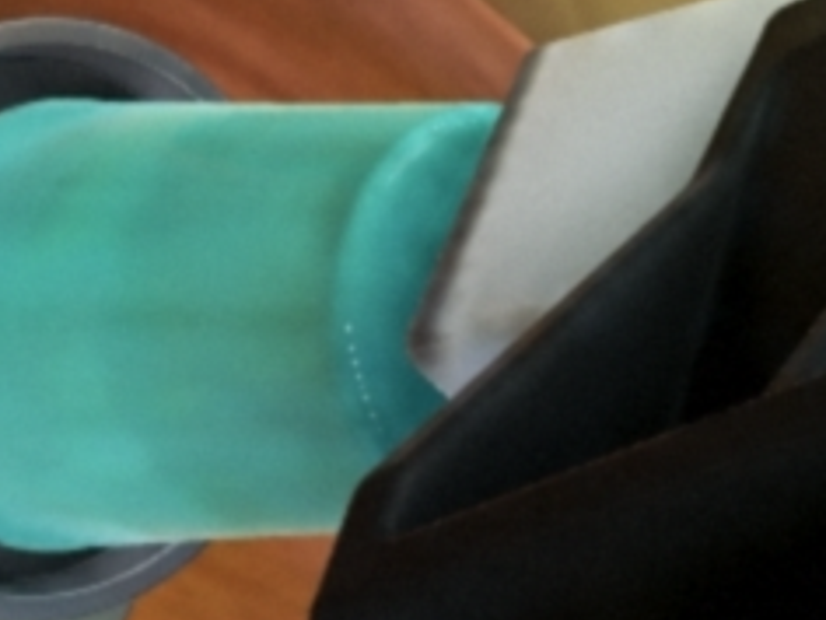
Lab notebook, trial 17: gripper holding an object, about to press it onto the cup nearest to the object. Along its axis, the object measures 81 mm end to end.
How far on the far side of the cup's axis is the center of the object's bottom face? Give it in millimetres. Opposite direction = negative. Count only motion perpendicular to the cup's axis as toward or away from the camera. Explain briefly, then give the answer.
Leading end at [590, 311], cup at [508, 311]
Gap along the axis ≈ 10.0 mm
Pushed straight on, it lands at [508, 313]
Its miss has a component of 0.0 px farther from the camera
Scale that way ≈ 7.88 px/mm
Offset = 0.0 / 7.88 = 0.0 mm
Answer: 0.0
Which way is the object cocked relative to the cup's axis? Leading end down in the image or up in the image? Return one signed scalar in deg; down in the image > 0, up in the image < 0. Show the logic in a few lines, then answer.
Leading end at [590, 311]
10 mm back along its center line: [678, 286]
If it were straight, that would be at [676, 309]
The difference has a component of 23.4 px up in the image
At about 11.8 px/mm, that's 23.4 / 11.8 = 2.0 mm
Its tail end leans asin(2.0 / 10) = 12° that way, so its leading end points down in the image
Answer: 12
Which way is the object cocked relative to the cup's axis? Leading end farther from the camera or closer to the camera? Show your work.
Leading end at [590, 311]
10 mm back along its center line: [678, 286]
If it were straight, that would be at [676, 309]
The difference has a component of 3.9 px farther from the camera
At about 7.62 px/mm, that's 3.9 / 7.62 = 0.5 mm
Its tail end leans asin(0.5 / 10) = 3° that way, so its leading end points closer to the camera
Answer: Closer
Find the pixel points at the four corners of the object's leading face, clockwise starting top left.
[525, 41], [746, 277], [657, 591], [393, 354]
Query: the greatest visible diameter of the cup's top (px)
420
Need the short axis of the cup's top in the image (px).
297
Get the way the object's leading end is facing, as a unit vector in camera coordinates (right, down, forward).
[-0.82, 0.28, 0.50]
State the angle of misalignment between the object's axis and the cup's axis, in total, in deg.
12
